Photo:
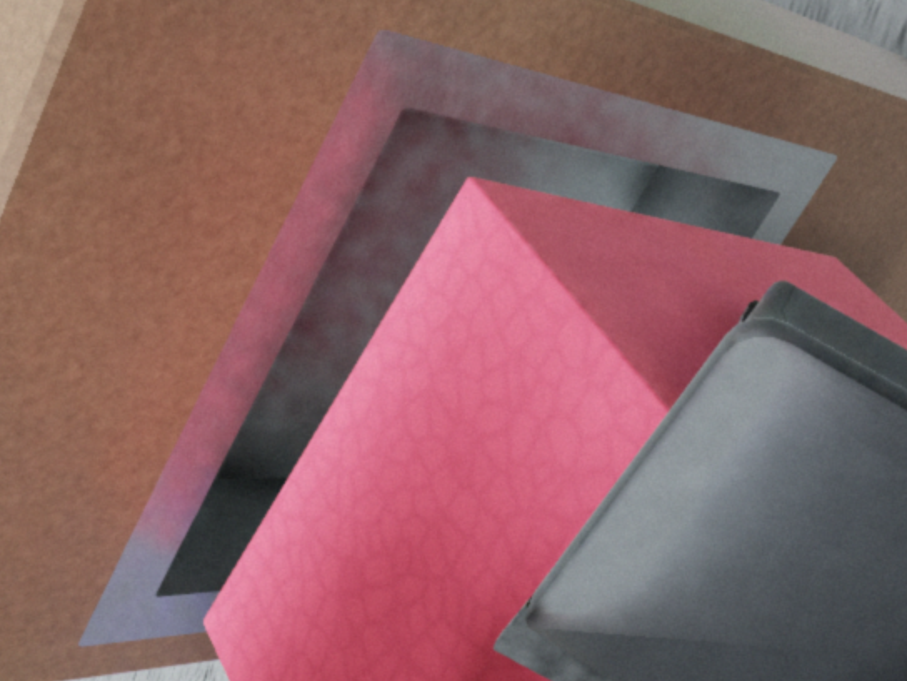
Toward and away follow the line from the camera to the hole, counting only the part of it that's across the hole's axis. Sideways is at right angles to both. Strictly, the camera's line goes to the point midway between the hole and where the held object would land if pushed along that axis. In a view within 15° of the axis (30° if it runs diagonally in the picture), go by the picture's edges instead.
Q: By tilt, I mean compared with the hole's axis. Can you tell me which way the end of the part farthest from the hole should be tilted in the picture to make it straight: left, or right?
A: Right
